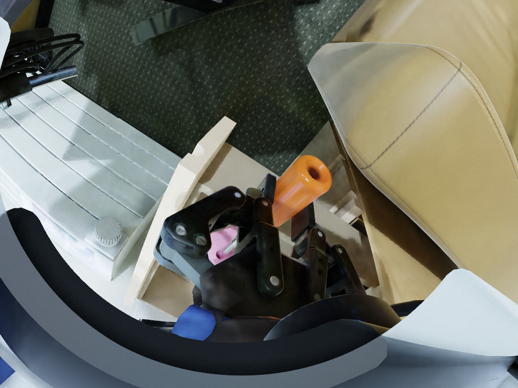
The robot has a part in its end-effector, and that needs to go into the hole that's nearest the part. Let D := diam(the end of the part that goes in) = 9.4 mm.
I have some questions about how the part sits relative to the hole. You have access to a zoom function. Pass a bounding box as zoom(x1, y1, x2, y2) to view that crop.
zoom(170, 200, 270, 300)
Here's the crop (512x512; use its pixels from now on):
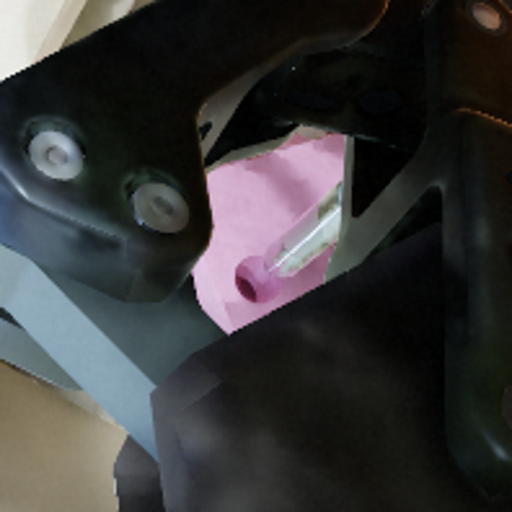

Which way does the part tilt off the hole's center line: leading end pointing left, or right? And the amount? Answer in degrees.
right, 1°

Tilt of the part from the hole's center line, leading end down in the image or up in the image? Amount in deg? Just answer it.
down, 1°

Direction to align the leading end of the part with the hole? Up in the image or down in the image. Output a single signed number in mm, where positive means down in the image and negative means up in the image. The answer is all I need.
2.2

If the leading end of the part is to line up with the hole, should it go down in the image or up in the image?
down

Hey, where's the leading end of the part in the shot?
[267, 272]

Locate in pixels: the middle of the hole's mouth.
[258, 279]

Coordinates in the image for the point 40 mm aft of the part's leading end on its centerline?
[325, 222]

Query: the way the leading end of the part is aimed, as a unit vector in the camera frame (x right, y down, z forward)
[-0.45, 0.48, 0.75]

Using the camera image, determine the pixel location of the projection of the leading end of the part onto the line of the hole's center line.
[258, 279]

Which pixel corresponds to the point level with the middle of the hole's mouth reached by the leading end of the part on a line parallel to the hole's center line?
[266, 272]
